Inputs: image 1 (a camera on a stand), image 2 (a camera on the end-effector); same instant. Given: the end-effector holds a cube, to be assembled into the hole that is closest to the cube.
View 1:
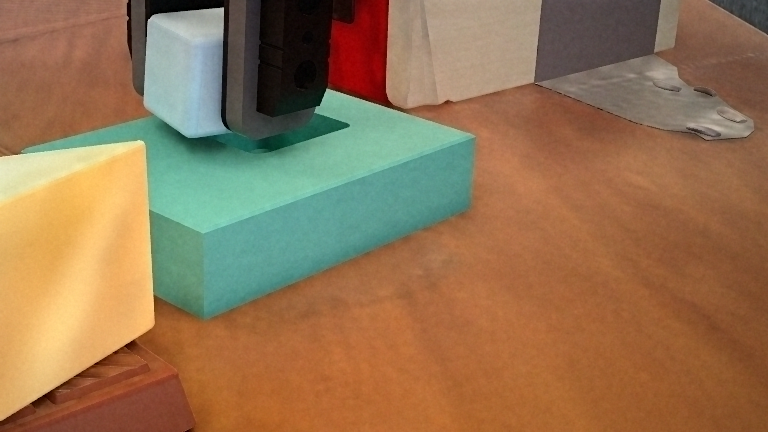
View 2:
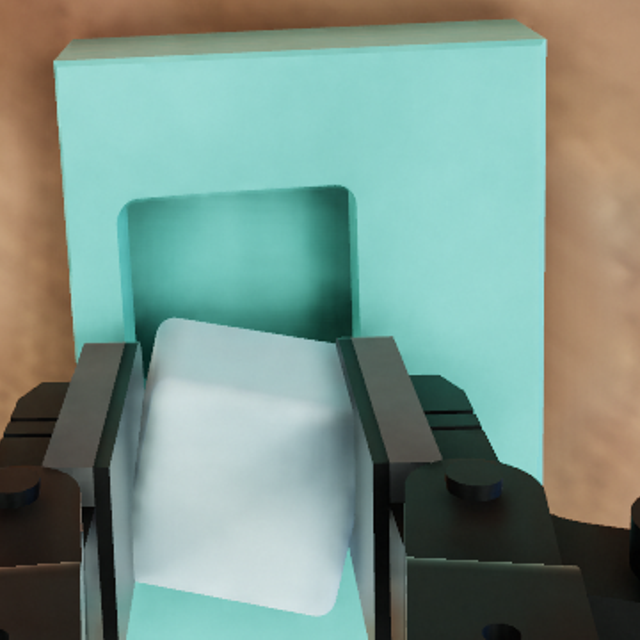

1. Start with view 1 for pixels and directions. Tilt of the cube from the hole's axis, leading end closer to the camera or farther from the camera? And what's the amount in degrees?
0°
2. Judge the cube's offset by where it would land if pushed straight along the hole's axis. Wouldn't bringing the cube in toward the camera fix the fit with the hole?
No
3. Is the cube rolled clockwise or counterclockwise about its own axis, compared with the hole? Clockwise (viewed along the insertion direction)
clockwise
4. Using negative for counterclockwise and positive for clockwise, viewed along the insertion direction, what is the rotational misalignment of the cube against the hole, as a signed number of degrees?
+14°
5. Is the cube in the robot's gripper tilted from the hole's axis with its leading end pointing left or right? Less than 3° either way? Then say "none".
none
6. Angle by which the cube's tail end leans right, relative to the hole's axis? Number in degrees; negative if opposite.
1
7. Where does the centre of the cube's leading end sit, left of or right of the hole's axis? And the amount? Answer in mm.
left, 10.3 mm
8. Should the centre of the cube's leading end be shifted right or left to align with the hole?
right
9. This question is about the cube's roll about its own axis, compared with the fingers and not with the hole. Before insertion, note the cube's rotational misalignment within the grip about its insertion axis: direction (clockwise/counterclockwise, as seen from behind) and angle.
Clockwise, 14°
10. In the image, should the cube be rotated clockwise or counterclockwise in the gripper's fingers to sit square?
counterclockwise
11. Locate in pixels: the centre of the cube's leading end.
(217, 116)
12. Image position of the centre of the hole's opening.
(262, 124)
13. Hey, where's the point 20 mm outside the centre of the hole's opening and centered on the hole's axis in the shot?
(262, 40)
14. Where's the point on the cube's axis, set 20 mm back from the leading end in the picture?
(217, 30)
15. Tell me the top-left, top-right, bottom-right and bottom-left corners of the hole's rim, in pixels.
(168, 122), (266, 96), (354, 125), (257, 155)
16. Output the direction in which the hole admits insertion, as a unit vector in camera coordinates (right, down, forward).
[-0.05, 0.92, 0.39]
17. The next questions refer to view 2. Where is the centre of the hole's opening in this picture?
(240, 308)
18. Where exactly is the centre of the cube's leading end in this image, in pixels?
(238, 420)
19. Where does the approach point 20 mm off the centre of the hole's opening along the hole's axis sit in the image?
(240, 371)
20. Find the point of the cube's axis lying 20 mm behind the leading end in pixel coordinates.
(239, 497)
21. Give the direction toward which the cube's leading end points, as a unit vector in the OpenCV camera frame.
[0.05, -0.20, 0.98]
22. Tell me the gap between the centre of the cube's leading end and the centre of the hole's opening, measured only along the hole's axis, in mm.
4.4 mm
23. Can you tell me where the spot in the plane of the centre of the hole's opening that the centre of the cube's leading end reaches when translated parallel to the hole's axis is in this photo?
(239, 405)
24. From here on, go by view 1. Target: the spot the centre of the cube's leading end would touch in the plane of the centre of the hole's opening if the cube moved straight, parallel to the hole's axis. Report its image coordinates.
(217, 135)
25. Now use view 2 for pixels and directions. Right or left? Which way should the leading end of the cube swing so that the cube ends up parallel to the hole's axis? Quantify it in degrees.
0°
